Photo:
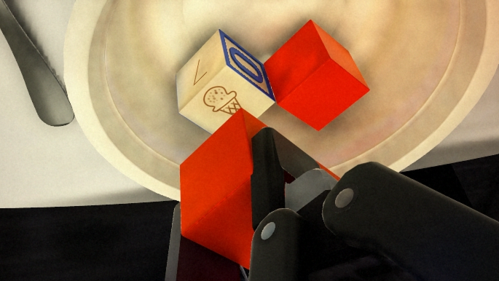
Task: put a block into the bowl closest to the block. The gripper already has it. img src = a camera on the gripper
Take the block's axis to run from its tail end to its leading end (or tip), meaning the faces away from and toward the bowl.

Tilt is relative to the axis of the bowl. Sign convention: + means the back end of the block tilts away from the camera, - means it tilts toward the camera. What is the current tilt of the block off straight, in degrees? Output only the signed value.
-8
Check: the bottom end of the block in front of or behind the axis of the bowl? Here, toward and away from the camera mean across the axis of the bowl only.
Behind
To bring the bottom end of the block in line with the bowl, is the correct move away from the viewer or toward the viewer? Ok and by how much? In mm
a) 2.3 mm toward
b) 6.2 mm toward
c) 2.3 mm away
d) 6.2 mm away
b
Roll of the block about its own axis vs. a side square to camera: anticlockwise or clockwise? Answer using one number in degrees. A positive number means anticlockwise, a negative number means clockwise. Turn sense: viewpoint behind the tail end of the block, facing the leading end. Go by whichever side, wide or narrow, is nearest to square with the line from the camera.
35
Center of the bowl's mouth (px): (285, 91)
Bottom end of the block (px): (275, 179)
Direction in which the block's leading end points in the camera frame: [-0.07, -0.65, 0.76]
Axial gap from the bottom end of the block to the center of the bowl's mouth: 34.2 mm
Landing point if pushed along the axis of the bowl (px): (261, 109)
